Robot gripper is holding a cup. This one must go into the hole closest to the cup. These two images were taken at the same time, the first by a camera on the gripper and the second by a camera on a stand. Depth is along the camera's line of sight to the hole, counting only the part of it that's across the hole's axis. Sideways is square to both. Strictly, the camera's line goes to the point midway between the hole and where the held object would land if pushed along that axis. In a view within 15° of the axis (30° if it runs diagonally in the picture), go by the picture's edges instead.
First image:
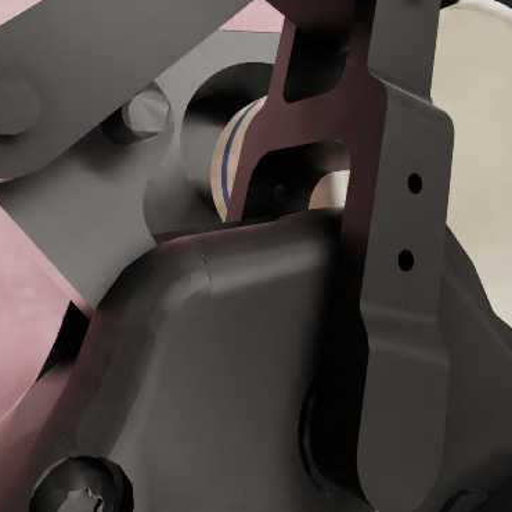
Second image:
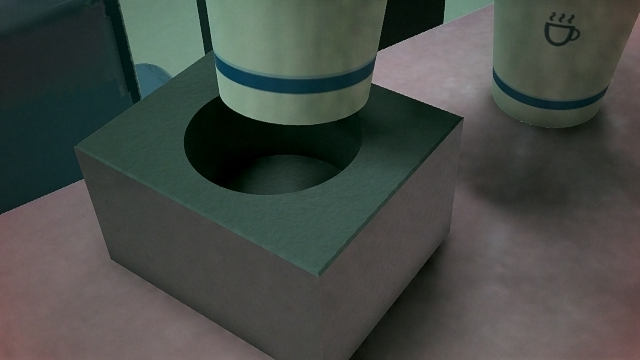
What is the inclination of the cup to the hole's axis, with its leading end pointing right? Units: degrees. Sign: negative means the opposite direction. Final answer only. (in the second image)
-5

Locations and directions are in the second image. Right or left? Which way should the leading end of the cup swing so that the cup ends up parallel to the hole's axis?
right

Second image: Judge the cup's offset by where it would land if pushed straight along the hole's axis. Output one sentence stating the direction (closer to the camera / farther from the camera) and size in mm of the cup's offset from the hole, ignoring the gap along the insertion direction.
The cup is 9.3 mm farther from the camera.

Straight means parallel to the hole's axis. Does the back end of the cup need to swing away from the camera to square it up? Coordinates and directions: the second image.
No

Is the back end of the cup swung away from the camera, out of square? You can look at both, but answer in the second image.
Yes
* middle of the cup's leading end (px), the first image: [284, 174]
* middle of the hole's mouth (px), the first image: [267, 145]
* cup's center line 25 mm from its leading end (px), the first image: [325, 174]
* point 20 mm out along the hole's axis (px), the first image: [292, 130]
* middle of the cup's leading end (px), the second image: [294, 90]
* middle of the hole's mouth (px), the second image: [273, 132]
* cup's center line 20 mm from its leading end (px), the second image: [295, 36]
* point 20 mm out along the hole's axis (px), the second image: [269, 85]
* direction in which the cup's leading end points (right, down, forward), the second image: [-0.04, 0.85, 0.53]
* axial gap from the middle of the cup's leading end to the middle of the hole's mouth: 10.4 mm
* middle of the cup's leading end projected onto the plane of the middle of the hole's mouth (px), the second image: [295, 114]
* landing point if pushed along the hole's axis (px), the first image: [271, 180]
